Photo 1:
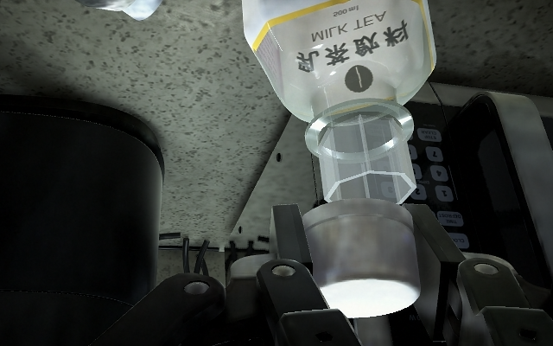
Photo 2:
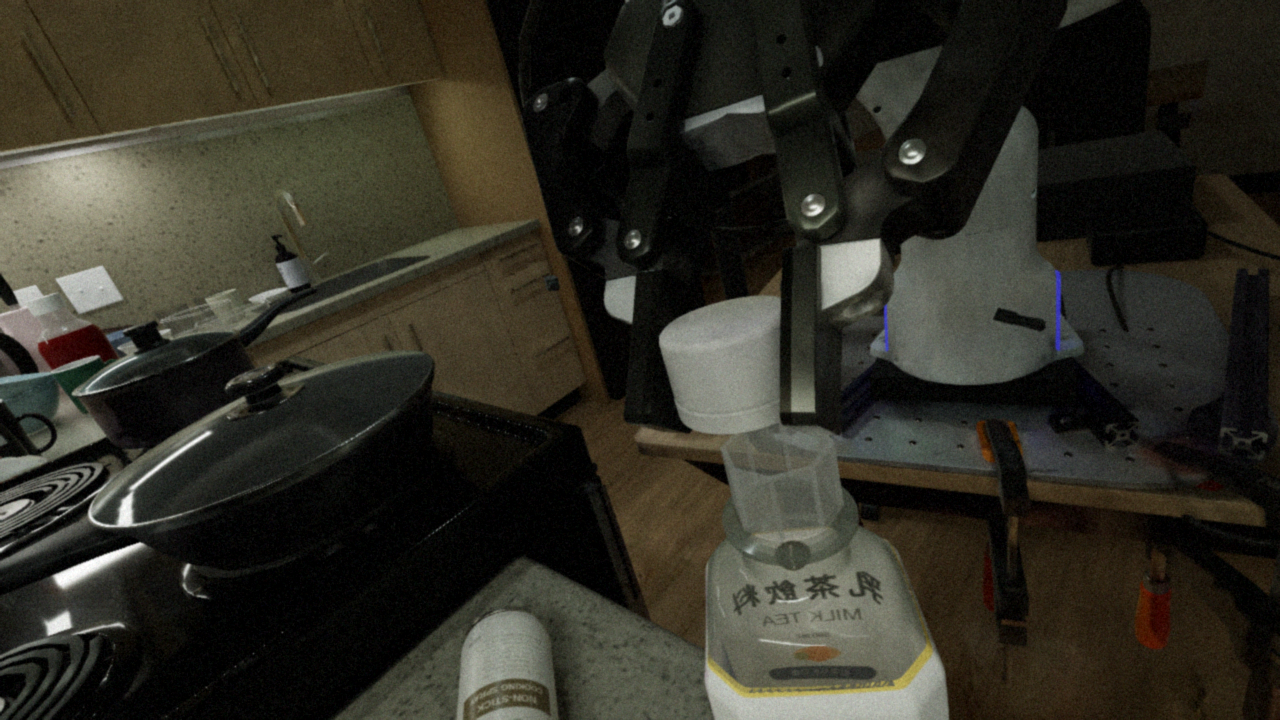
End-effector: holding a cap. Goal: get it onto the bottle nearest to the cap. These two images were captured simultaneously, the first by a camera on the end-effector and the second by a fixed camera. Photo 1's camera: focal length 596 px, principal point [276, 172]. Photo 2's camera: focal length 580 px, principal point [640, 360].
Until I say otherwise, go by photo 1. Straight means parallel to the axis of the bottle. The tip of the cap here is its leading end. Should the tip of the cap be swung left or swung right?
It should be swung left.

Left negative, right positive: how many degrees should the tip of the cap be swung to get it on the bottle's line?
-3.3°

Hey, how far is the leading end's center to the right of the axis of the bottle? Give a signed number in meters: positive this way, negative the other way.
-0.0058

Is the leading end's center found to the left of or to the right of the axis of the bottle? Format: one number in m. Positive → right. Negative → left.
-0.0058

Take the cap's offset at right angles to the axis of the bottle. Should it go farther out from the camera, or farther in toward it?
Farther out from the camera, 3.8 mm.

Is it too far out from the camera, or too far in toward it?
Too far in toward the camera, 3.8 mm.
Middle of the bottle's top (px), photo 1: [370, 193]
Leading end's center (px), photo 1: [353, 223]
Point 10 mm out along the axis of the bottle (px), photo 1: [375, 224]
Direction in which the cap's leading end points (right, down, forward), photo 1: [-0.02, -0.87, 0.50]
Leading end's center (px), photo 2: [744, 401]
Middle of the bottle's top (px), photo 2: [775, 445]
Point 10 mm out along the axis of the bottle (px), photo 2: [768, 409]
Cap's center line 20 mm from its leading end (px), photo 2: [723, 326]
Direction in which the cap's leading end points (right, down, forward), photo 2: [0.30, 0.88, 0.36]
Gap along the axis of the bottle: 0.0103 m
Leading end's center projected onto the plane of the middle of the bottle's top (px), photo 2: [751, 437]
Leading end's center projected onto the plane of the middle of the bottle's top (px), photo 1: [348, 190]

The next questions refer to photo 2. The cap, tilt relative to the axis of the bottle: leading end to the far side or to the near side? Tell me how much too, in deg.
Near side, 0.8°
